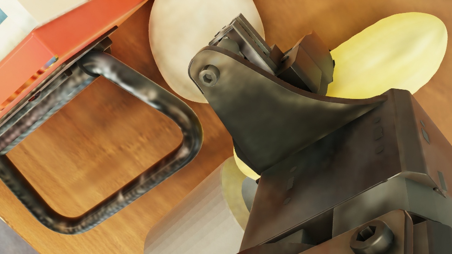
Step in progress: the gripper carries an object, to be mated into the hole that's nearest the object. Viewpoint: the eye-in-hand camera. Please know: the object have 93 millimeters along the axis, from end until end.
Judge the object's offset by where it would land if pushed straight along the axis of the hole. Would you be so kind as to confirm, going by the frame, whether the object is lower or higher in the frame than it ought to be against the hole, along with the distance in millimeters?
Higher, 20.5 mm

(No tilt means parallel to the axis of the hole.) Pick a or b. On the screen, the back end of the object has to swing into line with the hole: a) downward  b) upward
b

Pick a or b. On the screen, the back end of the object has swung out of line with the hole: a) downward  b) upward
a
